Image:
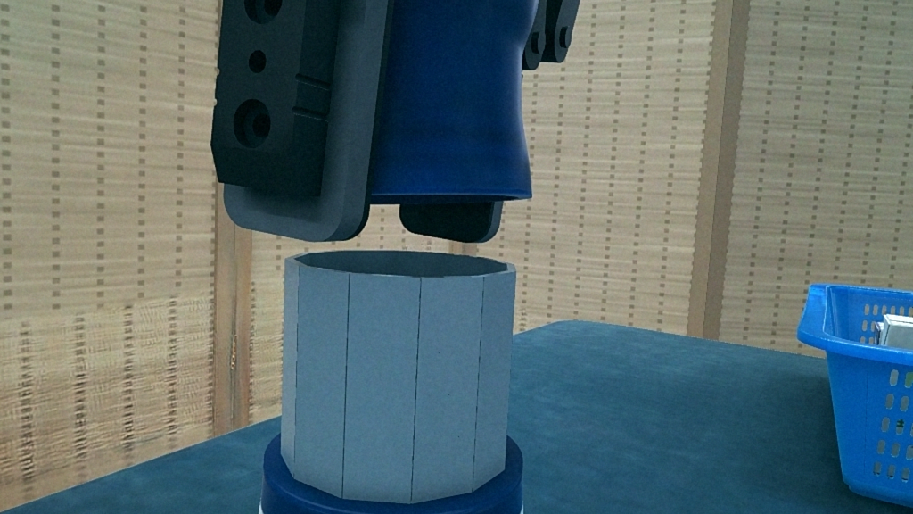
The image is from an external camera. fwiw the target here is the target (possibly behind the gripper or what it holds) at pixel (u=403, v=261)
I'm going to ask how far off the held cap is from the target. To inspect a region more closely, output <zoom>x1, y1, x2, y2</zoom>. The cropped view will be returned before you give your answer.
<zoom>190, 0, 570, 380</zoom>
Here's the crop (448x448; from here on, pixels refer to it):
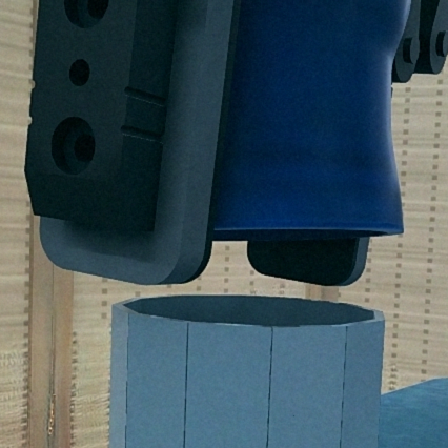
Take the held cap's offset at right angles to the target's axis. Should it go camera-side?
Yes.
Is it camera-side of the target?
No.
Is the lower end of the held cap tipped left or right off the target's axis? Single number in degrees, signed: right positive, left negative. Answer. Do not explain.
+4
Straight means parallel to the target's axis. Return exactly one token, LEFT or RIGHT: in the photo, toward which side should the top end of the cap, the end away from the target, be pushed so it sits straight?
RIGHT
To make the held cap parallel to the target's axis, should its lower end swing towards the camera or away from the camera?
Away
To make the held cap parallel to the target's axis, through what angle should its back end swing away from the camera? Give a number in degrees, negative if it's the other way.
-3
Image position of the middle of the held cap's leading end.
(252, 236)
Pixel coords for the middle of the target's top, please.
(252, 308)
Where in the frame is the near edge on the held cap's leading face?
(251, 228)
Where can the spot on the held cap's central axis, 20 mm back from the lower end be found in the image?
(249, 106)
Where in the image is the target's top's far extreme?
(252, 294)
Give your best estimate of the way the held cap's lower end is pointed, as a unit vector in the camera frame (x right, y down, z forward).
[0.02, 1.00, 0.05]
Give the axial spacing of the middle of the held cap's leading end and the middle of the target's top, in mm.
10.7
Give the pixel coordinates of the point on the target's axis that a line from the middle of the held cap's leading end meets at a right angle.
(255, 236)
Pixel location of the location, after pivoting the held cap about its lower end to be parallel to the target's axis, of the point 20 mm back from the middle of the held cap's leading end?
(257, 104)
